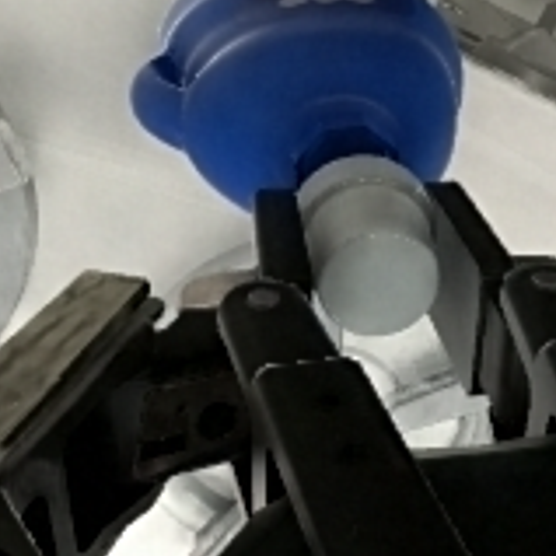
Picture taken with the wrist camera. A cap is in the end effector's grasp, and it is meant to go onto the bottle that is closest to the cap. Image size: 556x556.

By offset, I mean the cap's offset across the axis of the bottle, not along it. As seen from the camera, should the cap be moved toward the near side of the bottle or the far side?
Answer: near
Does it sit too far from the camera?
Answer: Yes.
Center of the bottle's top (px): (348, 176)
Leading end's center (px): (359, 220)
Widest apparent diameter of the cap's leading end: 143 px
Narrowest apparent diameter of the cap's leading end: 127 px
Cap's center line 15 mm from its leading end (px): (371, 260)
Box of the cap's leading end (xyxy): [288, 154, 429, 283]
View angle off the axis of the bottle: 23.7°
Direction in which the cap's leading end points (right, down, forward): [-0.01, -0.34, 0.94]
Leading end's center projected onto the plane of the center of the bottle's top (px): (355, 205)
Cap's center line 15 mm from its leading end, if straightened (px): (371, 260)
